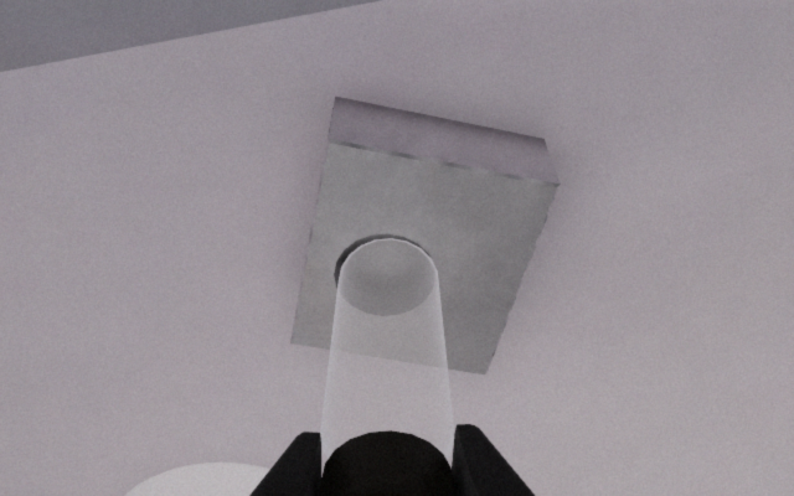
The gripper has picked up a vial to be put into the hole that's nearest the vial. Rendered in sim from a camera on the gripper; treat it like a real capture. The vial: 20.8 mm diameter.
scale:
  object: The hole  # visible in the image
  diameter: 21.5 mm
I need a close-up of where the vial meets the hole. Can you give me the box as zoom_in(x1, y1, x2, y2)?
zoom_in(210, 96, 610, 496)
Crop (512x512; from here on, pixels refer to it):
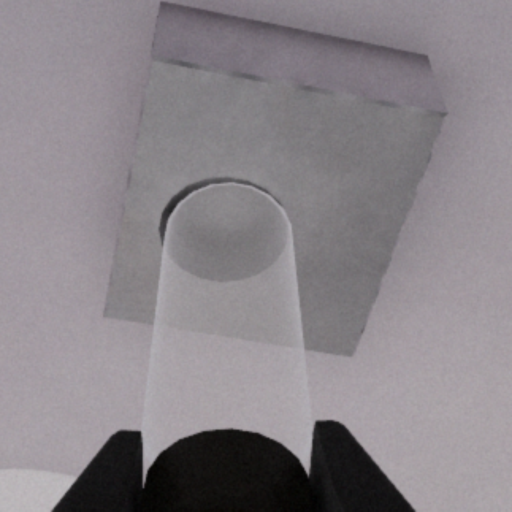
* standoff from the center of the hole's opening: 1.9 mm
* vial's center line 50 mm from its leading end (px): (227, 446)
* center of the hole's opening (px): (224, 231)
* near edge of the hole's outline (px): (224, 176)

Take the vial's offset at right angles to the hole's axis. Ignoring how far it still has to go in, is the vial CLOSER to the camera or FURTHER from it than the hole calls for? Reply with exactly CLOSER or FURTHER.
CLOSER

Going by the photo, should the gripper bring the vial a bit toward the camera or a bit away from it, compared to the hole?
A bit away from the camera, 0.7 mm.
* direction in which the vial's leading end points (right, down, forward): [-0.01, -0.48, 0.88]
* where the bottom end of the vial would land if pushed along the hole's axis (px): (228, 228)

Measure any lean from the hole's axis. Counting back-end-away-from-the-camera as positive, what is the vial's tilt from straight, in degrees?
-6 degrees
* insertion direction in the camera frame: [0.00, -0.56, 0.83]
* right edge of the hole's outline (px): (289, 232)
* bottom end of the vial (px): (228, 234)
